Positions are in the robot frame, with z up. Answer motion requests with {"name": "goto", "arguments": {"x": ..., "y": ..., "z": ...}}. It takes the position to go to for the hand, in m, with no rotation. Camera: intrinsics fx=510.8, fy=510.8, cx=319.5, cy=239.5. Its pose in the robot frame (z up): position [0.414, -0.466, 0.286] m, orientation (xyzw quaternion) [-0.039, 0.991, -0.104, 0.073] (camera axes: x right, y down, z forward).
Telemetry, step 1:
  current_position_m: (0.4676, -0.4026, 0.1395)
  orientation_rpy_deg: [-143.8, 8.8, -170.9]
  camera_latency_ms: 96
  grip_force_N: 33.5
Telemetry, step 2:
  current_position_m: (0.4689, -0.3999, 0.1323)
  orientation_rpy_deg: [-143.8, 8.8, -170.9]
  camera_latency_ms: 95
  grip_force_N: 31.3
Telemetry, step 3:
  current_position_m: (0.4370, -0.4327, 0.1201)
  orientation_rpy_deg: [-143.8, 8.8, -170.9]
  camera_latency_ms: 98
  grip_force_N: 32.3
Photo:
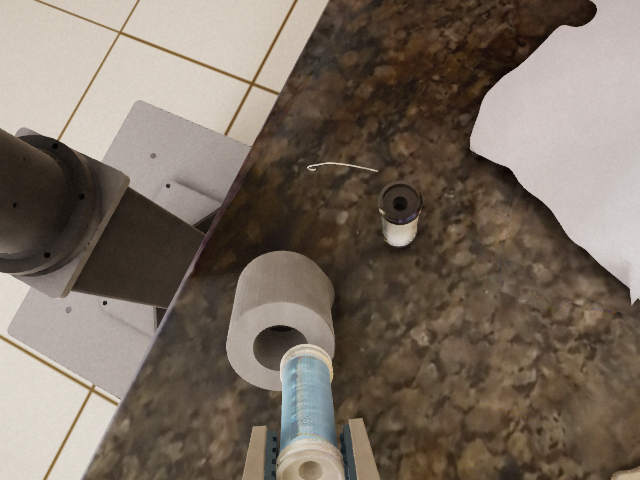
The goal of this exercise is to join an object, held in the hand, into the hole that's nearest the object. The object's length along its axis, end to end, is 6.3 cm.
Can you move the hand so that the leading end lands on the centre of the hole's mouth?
{"name": "goto", "arguments": {"x": 0.4495, "y": -0.4384, "z": 0.1123}}

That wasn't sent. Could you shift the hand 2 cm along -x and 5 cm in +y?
{"name": "goto", "arguments": {"x": 0.4170, "y": -0.3827, "z": 0.1201}}

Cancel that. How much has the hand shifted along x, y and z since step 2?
(-0.0319, -0.0328, -0.0122)

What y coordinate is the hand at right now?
-0.4327
